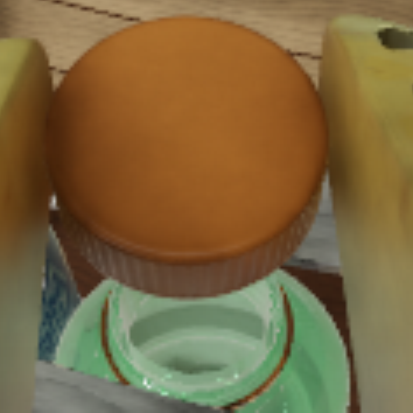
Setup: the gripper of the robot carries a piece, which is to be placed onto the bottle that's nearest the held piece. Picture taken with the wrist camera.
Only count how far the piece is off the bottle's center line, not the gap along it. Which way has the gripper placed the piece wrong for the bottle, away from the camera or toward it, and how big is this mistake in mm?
Away from the camera, 4.7 mm.
